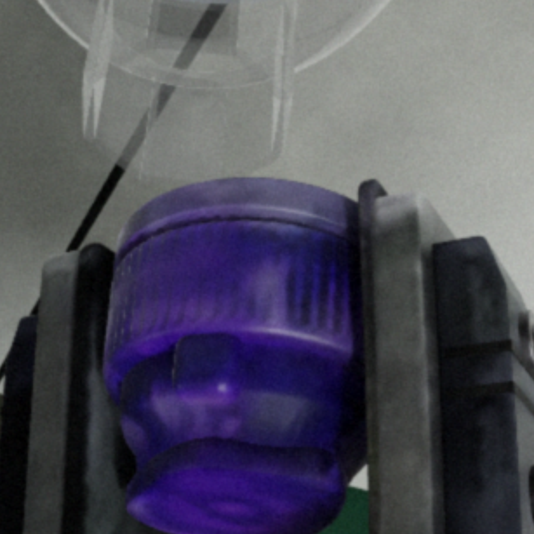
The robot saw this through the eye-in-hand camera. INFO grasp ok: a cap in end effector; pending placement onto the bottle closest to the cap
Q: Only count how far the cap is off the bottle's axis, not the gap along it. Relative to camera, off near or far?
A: Near
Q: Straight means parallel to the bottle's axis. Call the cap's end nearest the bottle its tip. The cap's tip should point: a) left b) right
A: a
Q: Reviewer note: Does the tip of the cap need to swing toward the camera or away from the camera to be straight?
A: The tip needs to swing 5° away from the camera.
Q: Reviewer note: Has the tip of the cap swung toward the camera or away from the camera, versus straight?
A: The tip has swung 5° toward the camera.
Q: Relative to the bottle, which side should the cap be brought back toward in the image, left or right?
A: Left
